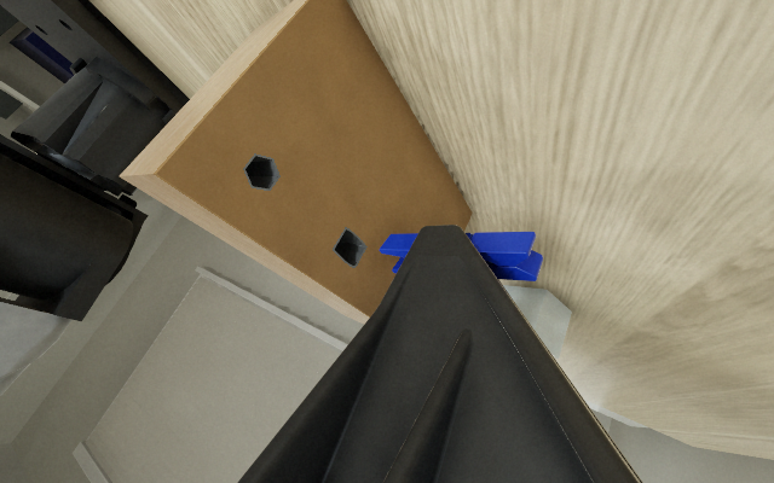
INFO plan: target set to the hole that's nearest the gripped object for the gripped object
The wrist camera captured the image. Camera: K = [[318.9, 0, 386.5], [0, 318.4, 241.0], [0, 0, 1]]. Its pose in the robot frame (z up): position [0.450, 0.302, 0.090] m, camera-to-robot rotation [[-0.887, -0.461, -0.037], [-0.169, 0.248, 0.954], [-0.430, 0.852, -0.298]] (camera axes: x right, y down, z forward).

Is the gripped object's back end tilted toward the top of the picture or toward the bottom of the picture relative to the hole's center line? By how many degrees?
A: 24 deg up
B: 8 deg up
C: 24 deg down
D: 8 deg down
B
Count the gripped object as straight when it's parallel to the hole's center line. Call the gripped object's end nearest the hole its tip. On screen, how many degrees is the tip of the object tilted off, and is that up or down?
8°, down
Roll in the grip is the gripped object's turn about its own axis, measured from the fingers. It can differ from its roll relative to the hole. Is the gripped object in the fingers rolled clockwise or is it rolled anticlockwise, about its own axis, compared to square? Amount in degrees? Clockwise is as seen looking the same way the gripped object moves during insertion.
clockwise, 17 deg
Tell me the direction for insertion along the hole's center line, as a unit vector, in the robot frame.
[0.67, 0.74, 0.00]
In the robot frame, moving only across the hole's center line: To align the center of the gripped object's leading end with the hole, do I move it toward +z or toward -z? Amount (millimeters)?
+z, 1.9 mm
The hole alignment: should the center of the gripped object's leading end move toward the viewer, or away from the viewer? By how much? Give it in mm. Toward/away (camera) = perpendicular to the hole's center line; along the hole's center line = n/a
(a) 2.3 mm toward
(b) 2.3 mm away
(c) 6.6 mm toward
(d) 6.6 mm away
a
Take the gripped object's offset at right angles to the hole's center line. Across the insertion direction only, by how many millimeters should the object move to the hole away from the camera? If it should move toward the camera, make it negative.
-2.3 mm
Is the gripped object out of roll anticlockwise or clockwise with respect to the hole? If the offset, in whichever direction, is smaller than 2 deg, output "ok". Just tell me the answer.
clockwise
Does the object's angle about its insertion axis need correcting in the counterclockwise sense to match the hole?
Yes.
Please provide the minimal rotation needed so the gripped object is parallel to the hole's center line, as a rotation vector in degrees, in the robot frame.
[-6, 5, -3]
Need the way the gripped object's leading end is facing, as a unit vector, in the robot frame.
[0.63, 0.76, 0.13]
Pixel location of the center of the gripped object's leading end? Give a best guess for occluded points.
(391, 253)
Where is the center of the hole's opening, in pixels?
(350, 248)
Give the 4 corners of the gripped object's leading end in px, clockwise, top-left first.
(390, 233), (404, 257), (393, 273), (378, 249)
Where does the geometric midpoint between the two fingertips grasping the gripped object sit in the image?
(451, 238)
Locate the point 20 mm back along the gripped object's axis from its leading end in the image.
(444, 254)
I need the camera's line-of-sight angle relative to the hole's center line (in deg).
41 deg
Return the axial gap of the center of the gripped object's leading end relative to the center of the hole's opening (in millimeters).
17.8 mm
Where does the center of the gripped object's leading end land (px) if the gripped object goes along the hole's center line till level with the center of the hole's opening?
(355, 246)
